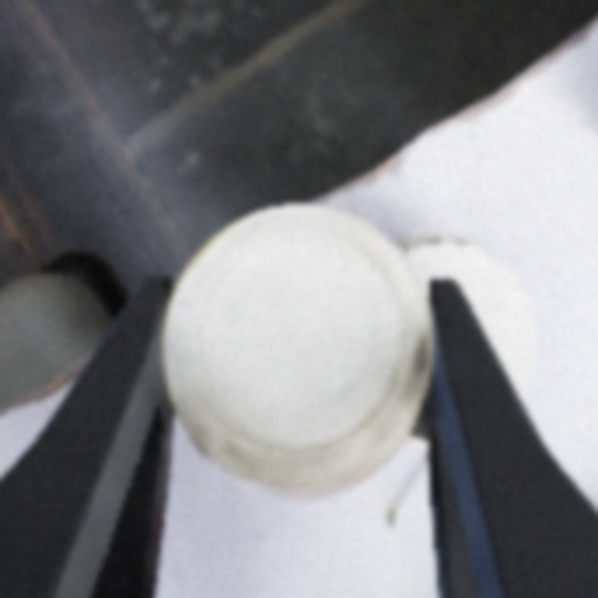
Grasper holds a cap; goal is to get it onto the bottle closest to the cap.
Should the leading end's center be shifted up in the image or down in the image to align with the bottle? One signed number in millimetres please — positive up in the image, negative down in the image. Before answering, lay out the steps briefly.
Leading end at (300,361), bottle at (443,340)
Gap along the axis ≈ 5.1 mm
Pushed straight on, it lands at (301,357)
Its miss has a component of 17.2 px down in the image
Scale that way ≈ 8.09 px/mm
Offset = 17.2 / 8.09 = 2.1 mm
=> 2.1

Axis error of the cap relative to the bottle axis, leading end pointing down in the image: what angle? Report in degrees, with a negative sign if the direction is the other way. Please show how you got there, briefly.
Leading end at (300,361)
10 mm back along its center line: (297,344)
If it were straight, that would be at (298,368)
The difference has a component of 23.8 px up in the image
At about 8.99 px/mm, that's 23.8 / 8.99 = 2.6 mm
Its tail end leans asin(2.6 / 10) = 15° that way, so its leading end points down in the image
=> 15

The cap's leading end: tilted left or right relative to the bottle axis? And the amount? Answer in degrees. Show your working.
Leading end at (300,361)
10 mm back along its center line: (297,344)
If it were straight, that would be at (298,368)
The difference has a component of 1.1 px left
At about 8.73 px/mm, that's 1.1 / 8.73 = 0.1 mm
Its tail end leans asin(0.1 / 10) = 1° that way, so its leading end points right
=> 1 degree right

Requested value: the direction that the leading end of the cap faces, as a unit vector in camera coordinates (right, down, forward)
[0.03, 0.43, 0.90]
